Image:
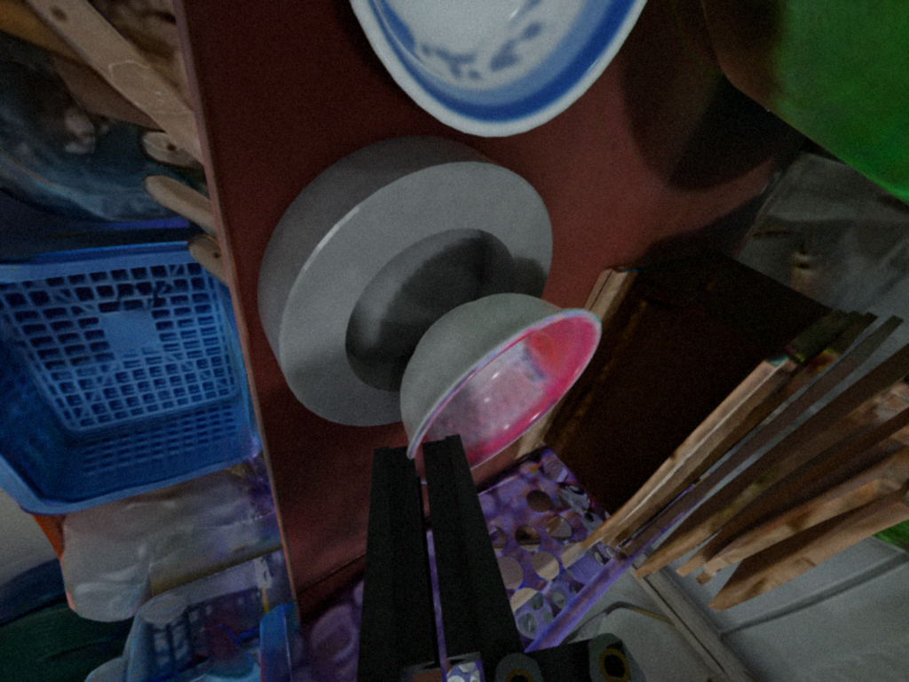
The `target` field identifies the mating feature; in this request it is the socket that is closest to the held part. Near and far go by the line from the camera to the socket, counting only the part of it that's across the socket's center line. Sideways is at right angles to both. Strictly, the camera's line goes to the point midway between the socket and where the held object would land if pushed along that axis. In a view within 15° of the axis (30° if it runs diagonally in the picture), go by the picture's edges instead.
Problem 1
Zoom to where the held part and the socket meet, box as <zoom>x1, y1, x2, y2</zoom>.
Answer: <zoom>310, 140, 600, 430</zoom>
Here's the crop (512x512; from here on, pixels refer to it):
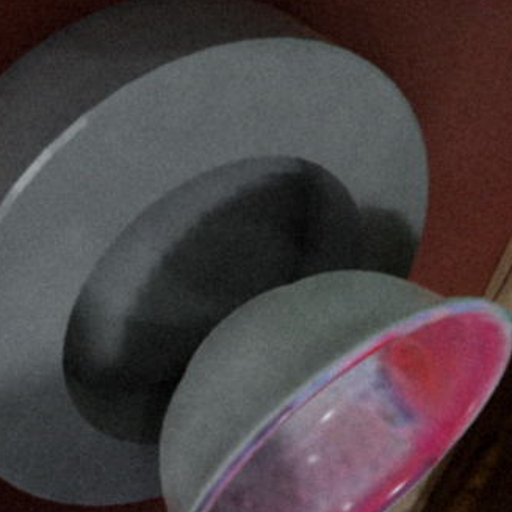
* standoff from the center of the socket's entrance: 3 mm
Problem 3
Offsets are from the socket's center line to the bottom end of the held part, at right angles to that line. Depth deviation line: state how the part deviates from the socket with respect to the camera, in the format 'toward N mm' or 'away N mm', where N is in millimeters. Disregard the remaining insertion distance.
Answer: away 15 mm
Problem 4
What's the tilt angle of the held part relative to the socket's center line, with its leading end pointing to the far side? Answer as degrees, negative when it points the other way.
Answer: -5.0
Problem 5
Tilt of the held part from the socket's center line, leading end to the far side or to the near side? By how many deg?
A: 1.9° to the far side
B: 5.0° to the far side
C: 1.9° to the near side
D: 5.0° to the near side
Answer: D
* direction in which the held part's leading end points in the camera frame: [-0.57, -0.65, 0.50]
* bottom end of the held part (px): x=258, y=356
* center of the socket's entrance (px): x=227, y=317
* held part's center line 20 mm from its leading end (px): x=311, y=416
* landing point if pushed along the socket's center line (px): x=251, y=348
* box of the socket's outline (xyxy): [63, 156, 362, 444]
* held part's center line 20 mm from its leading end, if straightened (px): x=310, y=413
